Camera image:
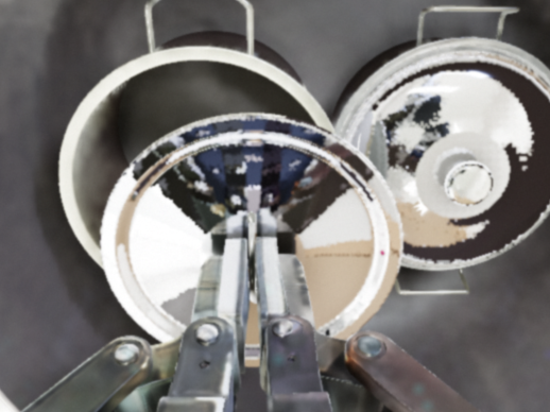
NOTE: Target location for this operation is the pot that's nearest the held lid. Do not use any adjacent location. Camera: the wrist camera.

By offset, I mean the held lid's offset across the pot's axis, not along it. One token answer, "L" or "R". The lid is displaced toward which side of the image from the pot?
R
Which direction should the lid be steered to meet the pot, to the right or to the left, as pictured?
It should be steered to the left.
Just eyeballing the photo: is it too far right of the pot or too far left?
It's too far right.
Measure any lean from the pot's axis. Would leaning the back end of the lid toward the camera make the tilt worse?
No
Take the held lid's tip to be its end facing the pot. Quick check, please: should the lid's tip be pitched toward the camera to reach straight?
No
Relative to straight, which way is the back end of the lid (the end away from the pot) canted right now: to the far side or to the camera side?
Far side
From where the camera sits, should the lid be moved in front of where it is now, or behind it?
in front
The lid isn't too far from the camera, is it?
Yes, it is.
